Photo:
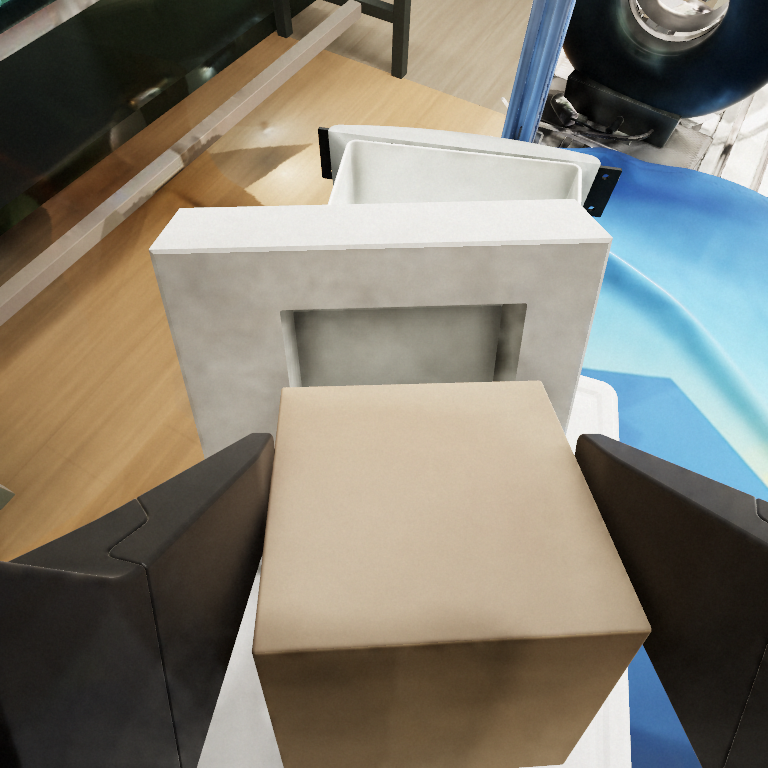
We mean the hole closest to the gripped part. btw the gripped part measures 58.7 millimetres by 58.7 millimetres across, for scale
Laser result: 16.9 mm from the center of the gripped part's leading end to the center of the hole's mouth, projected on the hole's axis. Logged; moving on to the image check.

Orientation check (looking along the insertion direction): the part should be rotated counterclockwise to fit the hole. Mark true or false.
True
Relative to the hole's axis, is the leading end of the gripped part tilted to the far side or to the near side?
Near side
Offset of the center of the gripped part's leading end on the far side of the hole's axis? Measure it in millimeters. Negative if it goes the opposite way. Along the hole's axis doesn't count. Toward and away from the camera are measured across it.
8.3
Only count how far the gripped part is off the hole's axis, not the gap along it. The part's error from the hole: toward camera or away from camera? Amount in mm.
Away from camera, 8.3 mm.
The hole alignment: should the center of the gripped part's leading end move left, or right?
Right
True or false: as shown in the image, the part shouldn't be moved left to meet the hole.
True
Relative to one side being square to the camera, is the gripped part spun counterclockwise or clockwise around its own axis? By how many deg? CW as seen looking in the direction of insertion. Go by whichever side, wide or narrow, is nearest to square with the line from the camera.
Clockwise, 8 degrees
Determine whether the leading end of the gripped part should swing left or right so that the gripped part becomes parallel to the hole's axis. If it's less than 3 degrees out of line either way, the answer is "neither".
neither
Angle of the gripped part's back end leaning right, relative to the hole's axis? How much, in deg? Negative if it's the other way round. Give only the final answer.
1
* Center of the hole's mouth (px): (403, 404)
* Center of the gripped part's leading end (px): (407, 470)
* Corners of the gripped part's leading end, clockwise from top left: (281, 386), (541, 379), (501, 534), (300, 543)
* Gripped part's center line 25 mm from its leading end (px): (418, 555)
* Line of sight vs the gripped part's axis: 49 degrees
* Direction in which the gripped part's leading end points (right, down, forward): [-0.07, -0.64, 0.77]
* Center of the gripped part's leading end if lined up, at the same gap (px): (407, 446)
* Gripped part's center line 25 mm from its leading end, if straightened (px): (415, 551)
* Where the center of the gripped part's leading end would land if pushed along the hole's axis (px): (402, 428)
